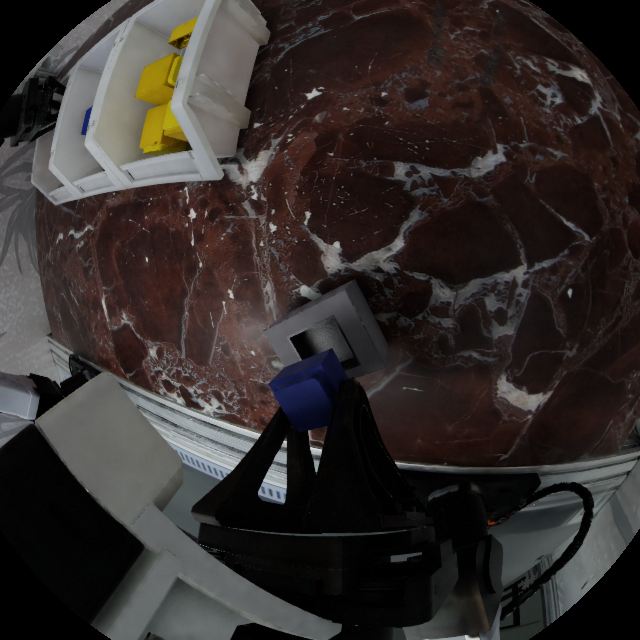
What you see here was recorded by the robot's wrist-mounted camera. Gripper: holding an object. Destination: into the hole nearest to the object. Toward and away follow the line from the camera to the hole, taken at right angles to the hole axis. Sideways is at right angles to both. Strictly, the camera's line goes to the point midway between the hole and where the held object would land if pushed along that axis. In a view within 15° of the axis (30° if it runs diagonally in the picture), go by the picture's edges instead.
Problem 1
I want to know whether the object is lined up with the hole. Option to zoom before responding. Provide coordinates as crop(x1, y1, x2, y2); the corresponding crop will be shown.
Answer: crop(260, 290, 420, 450)
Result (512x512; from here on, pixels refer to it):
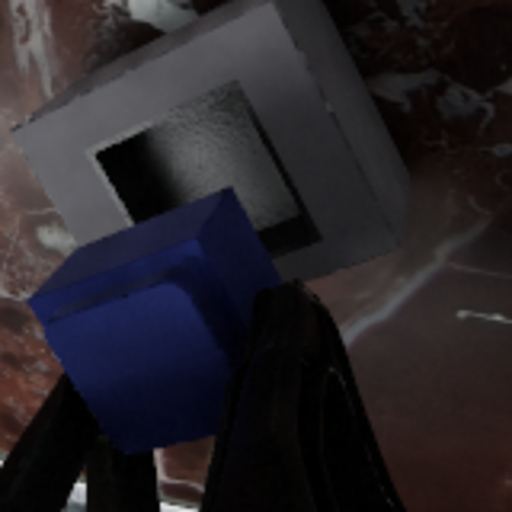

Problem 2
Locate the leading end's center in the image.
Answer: (194, 297)

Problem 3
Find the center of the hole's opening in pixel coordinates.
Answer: (201, 195)

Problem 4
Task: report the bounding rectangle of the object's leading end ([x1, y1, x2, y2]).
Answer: [75, 184, 318, 392]

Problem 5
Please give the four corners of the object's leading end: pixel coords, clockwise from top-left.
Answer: (75, 248), (231, 184), (318, 346), (162, 392)

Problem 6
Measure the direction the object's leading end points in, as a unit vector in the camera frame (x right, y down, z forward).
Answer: [0.29, -0.28, 0.91]

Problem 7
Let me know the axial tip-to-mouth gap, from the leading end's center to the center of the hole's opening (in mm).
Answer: 28

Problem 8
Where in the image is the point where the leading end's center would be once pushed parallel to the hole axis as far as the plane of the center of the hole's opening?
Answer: (232, 225)

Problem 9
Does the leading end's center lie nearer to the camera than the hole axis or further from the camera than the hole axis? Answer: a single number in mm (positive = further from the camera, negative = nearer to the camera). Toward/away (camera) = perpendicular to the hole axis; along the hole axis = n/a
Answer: 2

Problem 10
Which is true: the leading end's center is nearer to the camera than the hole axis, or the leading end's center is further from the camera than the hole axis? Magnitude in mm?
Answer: 2 mm further

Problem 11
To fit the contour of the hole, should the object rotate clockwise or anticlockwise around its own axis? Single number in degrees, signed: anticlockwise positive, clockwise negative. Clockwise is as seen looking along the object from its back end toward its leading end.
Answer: 0

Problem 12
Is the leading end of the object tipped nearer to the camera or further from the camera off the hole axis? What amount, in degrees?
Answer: 1 degree further

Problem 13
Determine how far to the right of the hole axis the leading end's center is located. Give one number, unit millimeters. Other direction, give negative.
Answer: 8

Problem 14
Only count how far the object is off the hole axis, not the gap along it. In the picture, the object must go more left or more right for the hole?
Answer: More left

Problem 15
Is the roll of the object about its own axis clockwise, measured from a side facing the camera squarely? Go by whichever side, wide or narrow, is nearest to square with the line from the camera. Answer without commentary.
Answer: Yes
